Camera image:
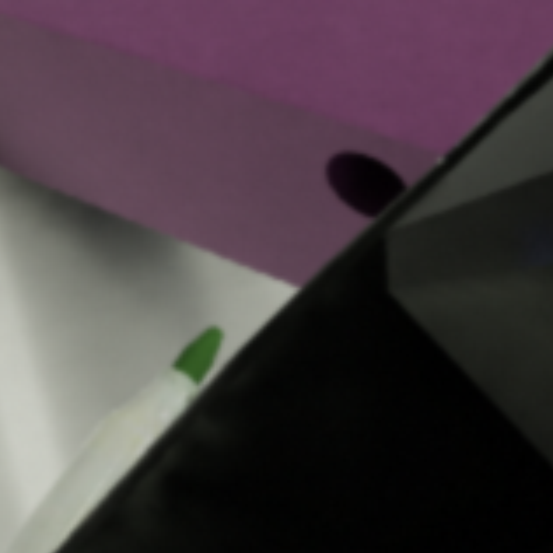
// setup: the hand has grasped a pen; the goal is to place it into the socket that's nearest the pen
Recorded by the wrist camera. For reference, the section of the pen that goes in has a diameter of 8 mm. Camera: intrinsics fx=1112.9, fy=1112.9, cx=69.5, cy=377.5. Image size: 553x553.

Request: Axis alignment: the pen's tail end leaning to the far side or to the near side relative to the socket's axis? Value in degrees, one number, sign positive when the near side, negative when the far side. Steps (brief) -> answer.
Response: If it were straight, the pen would be seen about 66° from end-on
It's seen about 61° from end-on
Its tail end leans 66 - 61 = 5° to the near side, so its leading end points to the far side
Answer: 5
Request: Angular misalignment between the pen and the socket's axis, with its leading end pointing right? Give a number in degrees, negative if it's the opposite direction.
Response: 0
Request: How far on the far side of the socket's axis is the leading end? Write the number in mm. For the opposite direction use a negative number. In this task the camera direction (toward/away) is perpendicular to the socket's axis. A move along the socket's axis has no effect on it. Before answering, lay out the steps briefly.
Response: Leading end at (218, 329), socket at (367, 186)
Gap along the axis ≈ 27.2 mm
Pushed straight in, it lands at (353, 142)
Its miss has a component of 28.9 px to the near side
Scale that way ≈ 5.44 px/mm
Offset = 28.9 / 5.44 = 5.3 mm
Answer: -5.3
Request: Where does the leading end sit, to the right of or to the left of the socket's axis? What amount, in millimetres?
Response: 4.0 mm left
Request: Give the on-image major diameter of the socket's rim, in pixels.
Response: 94
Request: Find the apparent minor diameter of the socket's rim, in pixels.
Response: 55
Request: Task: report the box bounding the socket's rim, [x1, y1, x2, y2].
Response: [325, 152, 411, 220]
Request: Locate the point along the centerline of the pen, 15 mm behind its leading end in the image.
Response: (137, 442)
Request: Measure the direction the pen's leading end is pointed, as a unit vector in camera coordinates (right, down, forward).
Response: [0.56, -0.73, 0.38]
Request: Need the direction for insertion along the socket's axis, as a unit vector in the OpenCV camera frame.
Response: [0.58, -0.76, 0.31]
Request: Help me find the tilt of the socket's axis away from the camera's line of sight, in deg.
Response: 56
